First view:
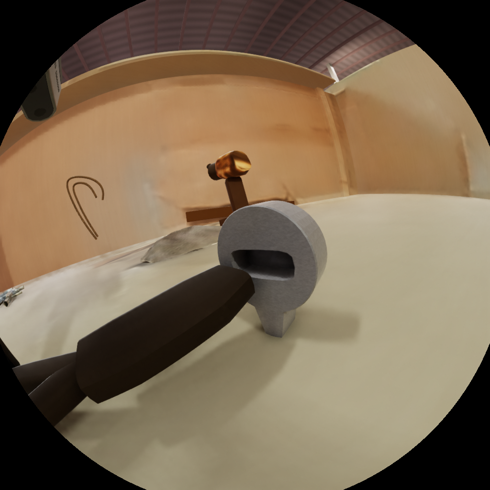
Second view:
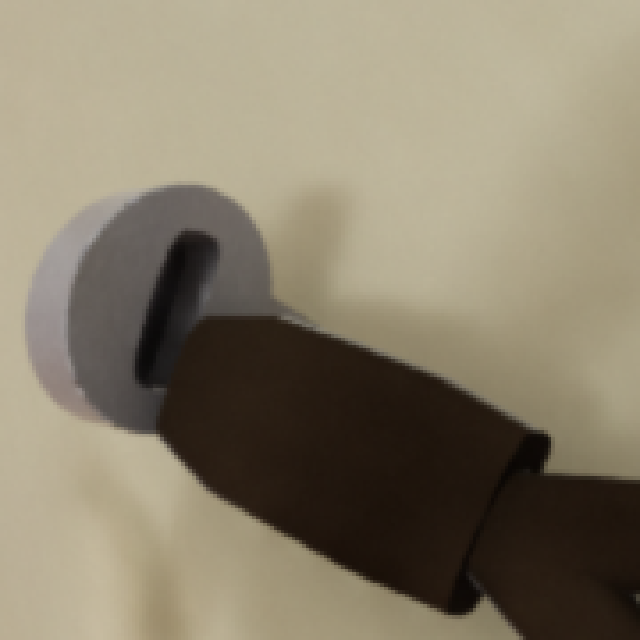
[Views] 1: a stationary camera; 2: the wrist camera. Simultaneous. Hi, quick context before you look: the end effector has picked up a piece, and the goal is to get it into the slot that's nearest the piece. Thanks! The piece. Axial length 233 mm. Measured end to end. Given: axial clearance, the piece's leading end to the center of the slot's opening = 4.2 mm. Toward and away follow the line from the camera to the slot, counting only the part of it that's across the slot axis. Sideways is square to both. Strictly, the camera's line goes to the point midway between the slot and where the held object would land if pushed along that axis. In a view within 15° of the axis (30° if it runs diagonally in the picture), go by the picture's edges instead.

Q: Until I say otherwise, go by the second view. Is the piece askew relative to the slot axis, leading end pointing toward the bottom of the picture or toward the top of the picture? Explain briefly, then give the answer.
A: Leading end at (193, 381)
50 mm back along its center line: (362, 449)
If it were straight, that would be at (360, 415)
The difference has a component of 34.3 px toward the bottom of the picture
At about 5.6 px/mm, that's 34.3 / 5.6 = 6.1 mm
Its rear end leans asin(6.1 / 50) = 7° that way, so its leading end points toward the top of the picture
Answer: up
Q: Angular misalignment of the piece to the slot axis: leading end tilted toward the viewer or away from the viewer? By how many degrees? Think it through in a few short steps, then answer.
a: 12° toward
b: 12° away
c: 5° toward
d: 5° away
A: If it were straight, the piece would be seen about 37° from end-on
It's seen about 42° from end-on
Its rear end leans 42 - 37 = 5° away from the viewer, so its leading end points toward the viewer
Answer: c
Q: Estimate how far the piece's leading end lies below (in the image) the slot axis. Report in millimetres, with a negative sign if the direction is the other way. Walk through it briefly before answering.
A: Leading end at (193, 381), slot at (176, 309)
Gap along the axis ≈ 4.2 mm
Pushed straight in, it lands at (182, 379)
Its miss has a component of 68.4 px toward the bottom of the picture
Scale that way ≈ 4.7 px/mm
Offset = 68.4 / 4.7 = 14.6 mm
Answer: +14.6
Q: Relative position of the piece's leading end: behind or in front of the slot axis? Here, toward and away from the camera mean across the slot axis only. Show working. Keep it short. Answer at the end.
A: The second view: leading end at (193, 381), slot at (176, 309)
The first view: leading end at (234, 278), slot at (259, 264)
Let g be the gap along the axis, d the offset away from the second view's camera, and s the offset downward in the second view
s ≈ 14.6 mm
In the second view it looks 6.2 mm out along the axis: 0.57 g + 0.82 d - 0.06 s = 6.2
In the first view it looks -1.8 mm across the axis (down is positive): 0.88 d - 0.47 s = -1.8
Solving: g = 4.1 mm, d = 5.8 mm
Answer: behind
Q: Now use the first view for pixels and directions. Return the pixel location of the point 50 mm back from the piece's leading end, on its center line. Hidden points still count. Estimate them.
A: (146, 336)
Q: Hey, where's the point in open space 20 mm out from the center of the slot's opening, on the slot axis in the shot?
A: (231, 284)
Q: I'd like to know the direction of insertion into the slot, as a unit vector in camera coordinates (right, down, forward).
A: [0.59, -0.31, 0.75]
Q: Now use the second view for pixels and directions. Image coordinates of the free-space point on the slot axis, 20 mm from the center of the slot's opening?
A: (234, 314)
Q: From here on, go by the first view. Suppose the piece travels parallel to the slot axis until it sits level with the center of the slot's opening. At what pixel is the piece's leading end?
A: (239, 275)
